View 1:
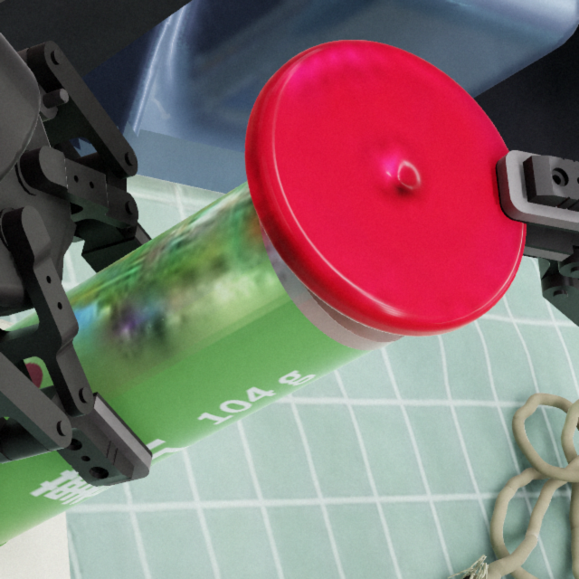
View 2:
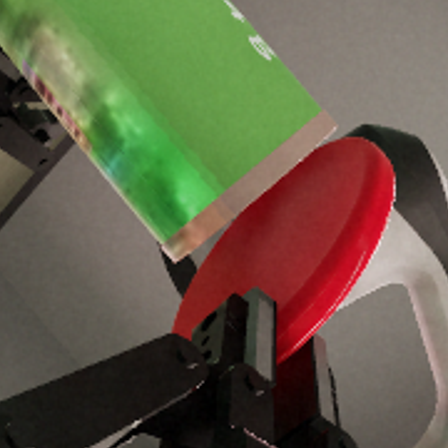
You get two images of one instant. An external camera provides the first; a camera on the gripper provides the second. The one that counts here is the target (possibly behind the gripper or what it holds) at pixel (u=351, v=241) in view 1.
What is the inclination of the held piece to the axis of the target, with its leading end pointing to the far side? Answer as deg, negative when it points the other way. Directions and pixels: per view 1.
15

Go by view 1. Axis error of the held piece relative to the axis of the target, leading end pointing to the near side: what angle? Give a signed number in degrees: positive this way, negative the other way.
-15

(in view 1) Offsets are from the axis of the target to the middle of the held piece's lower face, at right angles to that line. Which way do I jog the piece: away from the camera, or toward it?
toward

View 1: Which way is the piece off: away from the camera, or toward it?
away

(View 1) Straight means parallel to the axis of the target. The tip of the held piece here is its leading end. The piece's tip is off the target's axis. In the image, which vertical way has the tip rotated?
Down

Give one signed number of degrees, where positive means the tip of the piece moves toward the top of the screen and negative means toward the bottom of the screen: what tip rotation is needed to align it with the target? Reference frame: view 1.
6
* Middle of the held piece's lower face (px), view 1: (379, 193)
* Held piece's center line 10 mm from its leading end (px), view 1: (396, 179)
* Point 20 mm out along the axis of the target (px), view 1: (398, 215)
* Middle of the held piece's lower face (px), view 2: (261, 246)
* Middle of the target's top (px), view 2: (255, 193)
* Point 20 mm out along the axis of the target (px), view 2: (296, 241)
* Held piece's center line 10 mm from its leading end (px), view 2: (283, 264)
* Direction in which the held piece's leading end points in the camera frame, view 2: [-0.72, -0.62, -0.32]
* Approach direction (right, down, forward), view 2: [-0.64, -0.76, -0.08]
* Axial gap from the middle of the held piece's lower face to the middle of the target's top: 15 mm
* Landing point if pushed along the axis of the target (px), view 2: (232, 212)
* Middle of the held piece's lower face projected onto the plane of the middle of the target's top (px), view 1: (345, 212)

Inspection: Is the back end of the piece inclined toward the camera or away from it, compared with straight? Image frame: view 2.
The back end is inclined 14° away from the camera.

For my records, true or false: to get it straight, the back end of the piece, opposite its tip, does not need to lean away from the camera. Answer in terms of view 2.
True
